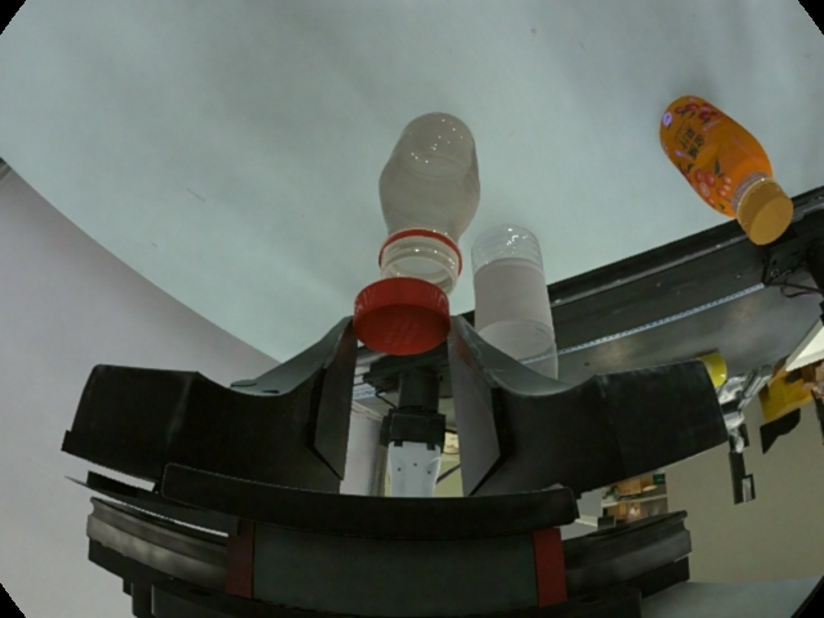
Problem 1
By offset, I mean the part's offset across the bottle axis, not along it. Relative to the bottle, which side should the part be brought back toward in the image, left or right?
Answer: Right

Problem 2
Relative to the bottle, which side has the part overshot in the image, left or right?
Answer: Left

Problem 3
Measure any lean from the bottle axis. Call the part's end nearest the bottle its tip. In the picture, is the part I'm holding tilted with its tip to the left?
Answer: Yes

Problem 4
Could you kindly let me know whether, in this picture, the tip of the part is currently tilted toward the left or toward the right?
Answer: The tip is tilted toward the left.

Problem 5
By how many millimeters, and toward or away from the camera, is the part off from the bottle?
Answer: 3 mm toward the camera.

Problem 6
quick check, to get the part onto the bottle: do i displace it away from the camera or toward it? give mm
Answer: away from the camera, 3 mm

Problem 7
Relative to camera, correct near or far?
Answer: Far
